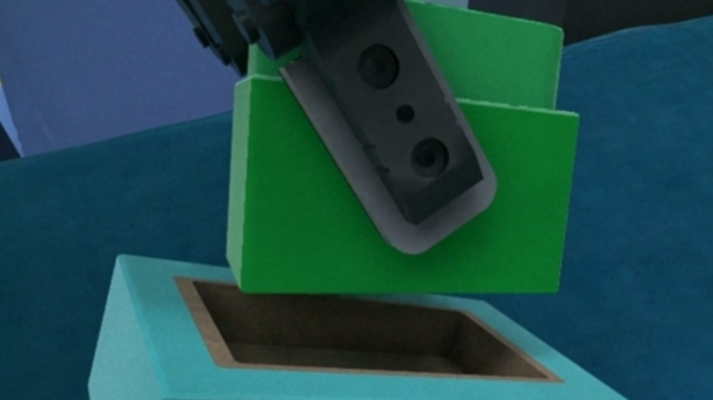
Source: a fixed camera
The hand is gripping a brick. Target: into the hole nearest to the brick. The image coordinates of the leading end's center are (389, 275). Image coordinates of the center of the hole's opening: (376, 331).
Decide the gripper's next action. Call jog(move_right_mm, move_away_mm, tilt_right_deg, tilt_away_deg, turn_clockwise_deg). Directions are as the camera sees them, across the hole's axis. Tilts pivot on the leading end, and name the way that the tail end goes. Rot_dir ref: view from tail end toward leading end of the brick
jog(0.8, -5.3, 12, -2, -10)
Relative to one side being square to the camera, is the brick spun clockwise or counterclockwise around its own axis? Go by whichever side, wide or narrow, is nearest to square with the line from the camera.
counterclockwise
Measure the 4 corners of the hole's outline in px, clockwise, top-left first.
(191, 280), (461, 311), (550, 378), (236, 363)
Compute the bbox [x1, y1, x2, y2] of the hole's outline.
[191, 280, 550, 378]
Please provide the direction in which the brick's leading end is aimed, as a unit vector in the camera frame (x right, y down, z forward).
[-0.09, 0.99, 0.14]
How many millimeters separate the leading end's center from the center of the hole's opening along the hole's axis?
10 mm
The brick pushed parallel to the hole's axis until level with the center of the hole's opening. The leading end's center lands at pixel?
(375, 321)
